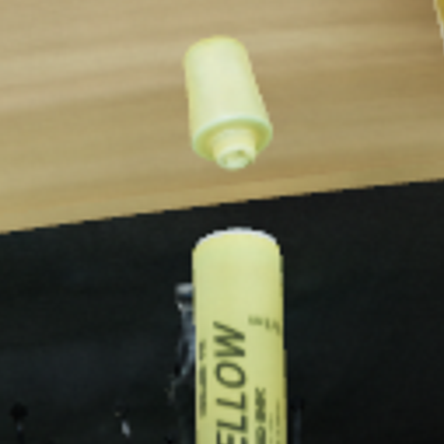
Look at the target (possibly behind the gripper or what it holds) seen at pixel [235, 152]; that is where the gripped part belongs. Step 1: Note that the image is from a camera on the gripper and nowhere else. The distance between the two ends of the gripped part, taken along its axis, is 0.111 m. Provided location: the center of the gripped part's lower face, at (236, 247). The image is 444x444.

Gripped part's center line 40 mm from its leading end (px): (241, 431)
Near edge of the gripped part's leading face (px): (232, 227)
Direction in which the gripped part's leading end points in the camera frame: [0.03, -0.94, 0.34]
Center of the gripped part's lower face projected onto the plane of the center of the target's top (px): (219, 155)
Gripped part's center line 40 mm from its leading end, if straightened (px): (267, 428)
